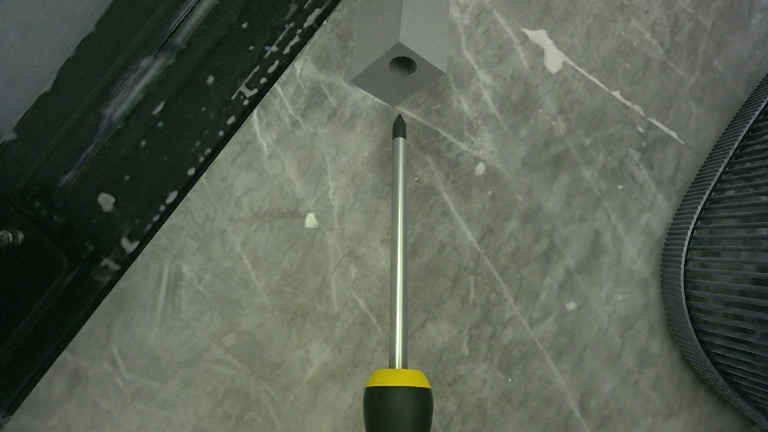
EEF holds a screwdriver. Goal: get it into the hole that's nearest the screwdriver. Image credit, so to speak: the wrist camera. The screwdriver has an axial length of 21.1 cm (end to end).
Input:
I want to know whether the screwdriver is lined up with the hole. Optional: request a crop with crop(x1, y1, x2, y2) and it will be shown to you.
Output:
crop(320, 40, 470, 190)
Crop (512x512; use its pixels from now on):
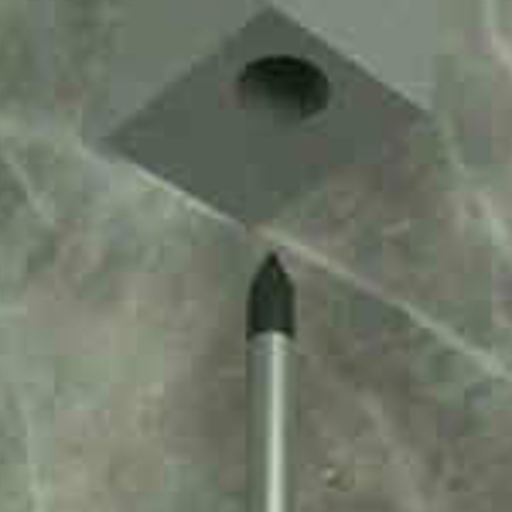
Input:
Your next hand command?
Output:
Swing the screwdriver's back end 4.1° left and 5.0° farther from the camera, pivoting on its leading end. Shift the screwdriver 6.7 mm closer to the camera. Then push it straight in.
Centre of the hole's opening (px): x=282, y=90
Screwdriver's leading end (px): x=271, y=253
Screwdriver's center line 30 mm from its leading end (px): x=271, y=463
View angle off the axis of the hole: 49.2°
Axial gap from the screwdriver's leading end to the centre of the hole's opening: 19.2 mm
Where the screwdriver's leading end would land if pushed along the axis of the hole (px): x=283, y=127
